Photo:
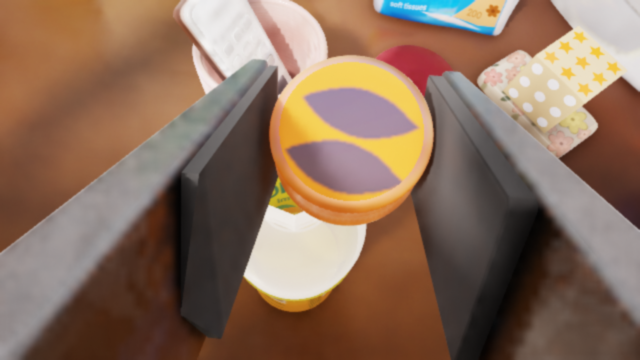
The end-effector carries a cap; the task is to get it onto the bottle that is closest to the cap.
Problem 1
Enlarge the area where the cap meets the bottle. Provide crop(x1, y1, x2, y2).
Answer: crop(200, 0, 510, 310)
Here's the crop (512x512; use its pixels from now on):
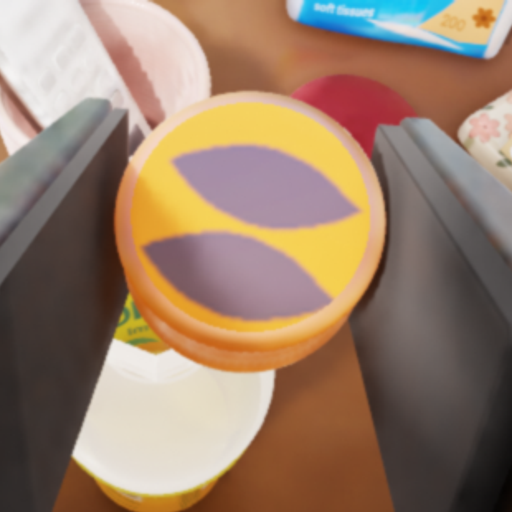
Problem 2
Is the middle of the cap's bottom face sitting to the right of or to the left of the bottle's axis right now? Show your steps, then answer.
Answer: Lower end at [243, 255], bottle at [156, 291]
Gap along the axis ≈ 32.5 mm
Pushed straight on, it lands at [222, 320]
Its miss has a component of 69.3 px to the right
Scale that way ≈ 5.15 px/mm
Offset = 69.3 / 5.15 = 13.5 mm
Answer: right
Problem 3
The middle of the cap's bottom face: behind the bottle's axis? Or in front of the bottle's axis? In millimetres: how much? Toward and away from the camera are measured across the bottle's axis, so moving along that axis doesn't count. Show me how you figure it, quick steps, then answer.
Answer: Lower end at [243, 255], bottle at [156, 291]
Gap along the axis ≈ 32.5 mm
Pushed straight on, it lands at [222, 320]
Its miss has a component of 20.1 px toward the viewer
Scale that way ≈ 4.88 px/mm
Offset = 20.1 / 4.88 = 4.1 mm
Answer: in front, 4.1 mm
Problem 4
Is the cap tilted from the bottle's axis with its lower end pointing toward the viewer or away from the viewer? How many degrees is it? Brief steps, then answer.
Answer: If it were straight, the cap would be seen about 24° from end-on
It's seen about 14° from end-on
Its tail end leans 24 - 14 = 10° toward the viewer, so its lower end points away from the viewer
Answer: away, 10°
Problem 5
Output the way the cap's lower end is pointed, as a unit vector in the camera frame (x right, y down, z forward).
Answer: [0.03, 0.17, 0.98]
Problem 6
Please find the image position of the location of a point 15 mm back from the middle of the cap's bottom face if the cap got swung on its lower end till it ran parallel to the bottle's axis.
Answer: [258, 207]
